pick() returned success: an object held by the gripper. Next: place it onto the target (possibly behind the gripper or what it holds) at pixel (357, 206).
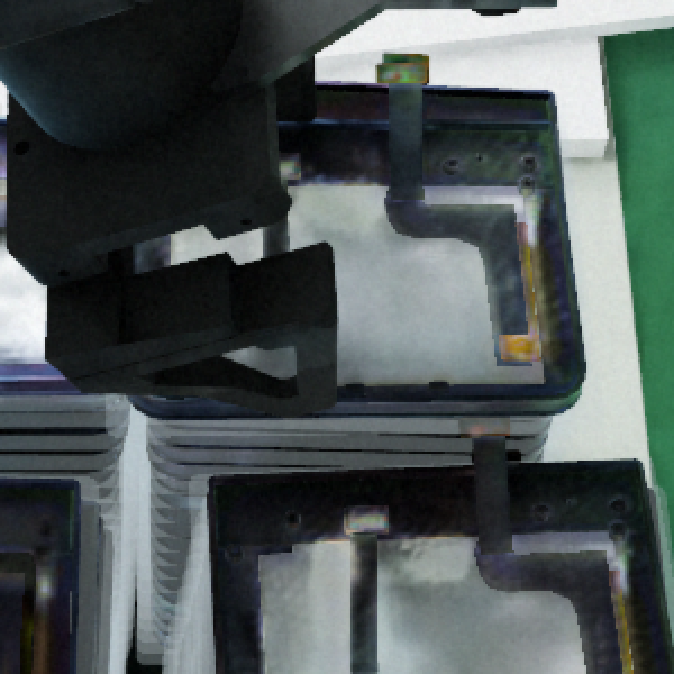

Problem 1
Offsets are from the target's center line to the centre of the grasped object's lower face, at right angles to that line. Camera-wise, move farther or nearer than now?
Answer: Farther
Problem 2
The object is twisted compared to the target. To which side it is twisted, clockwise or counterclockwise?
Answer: Counterclockwise
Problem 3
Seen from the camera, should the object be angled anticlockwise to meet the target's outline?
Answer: No
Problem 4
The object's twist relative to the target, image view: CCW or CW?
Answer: CCW
